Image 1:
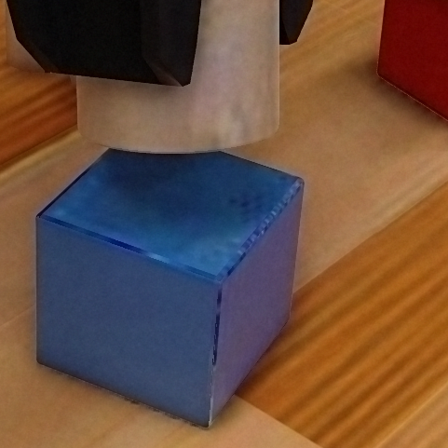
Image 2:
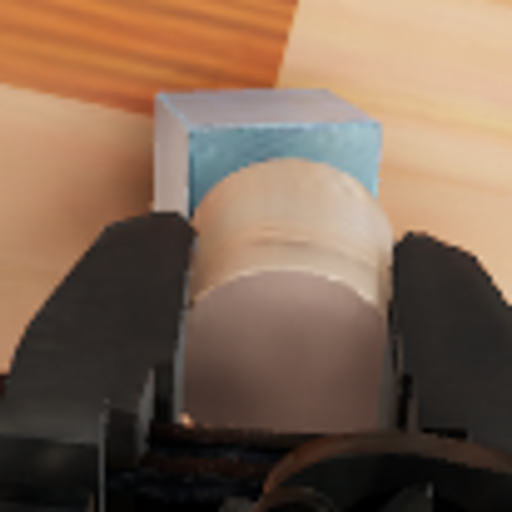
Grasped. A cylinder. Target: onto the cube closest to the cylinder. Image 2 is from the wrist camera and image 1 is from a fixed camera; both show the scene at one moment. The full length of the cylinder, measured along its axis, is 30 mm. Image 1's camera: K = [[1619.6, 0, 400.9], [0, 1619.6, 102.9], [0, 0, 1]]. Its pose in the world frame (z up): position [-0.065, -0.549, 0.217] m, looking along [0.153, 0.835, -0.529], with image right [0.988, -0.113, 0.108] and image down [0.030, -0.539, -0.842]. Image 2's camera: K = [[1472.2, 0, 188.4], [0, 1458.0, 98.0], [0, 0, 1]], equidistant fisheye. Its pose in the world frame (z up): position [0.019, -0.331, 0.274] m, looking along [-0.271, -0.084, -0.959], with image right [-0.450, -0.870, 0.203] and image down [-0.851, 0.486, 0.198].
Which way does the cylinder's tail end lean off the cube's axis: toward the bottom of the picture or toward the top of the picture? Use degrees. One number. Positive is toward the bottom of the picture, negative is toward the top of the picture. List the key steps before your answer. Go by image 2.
Leading end at [290, 250]
30 mm back along its center line: [284, 368]
If it were straight, that would be at [356, 322]
The difference has a component of 44.9 px toward the bottom of the picture
At about 7.59 px/mm, that's 44.9 / 7.59 = 5.9 mm
Its tail end leans asin(5.9 / 30) = 11° that way, so its leading end points toward the top of the picture
So: 11

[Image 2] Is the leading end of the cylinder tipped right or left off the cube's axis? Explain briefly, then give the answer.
Leading end at [290, 250]
30 mm back along its center line: [284, 368]
If it were straight, that would be at [356, 322]
The difference has a component of 66.8 px left
At about 7.94 px/mm, that's 66.8 / 7.94 = 8.4 mm
Its tail end leans asin(8.4 / 30) = 16° that way, so its leading end points right
So: Right

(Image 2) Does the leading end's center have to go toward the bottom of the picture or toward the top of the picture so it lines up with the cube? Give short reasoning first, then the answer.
Leading end at [290, 250], cube at [284, 224]
Gap along the axis ≈ 10.3 mm
Pushed straight on, it lands at [271, 229]
Its miss has a component of 4.0 px toward the bottom of the picture
Scale that way ≈ 6.49 px/mm
Offset = 4.0 / 6.49 = 0.6 mm
So: Up
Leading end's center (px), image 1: [179, 130]
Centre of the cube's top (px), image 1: [174, 195]
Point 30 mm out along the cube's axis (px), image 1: [181, 20]
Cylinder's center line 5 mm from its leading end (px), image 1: [178, 97]
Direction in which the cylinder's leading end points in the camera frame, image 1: [-0.02, 0.98, 0.22]
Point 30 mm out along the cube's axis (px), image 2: [346, 289]
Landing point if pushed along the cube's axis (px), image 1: [176, 187]

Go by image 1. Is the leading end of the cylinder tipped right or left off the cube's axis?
Right
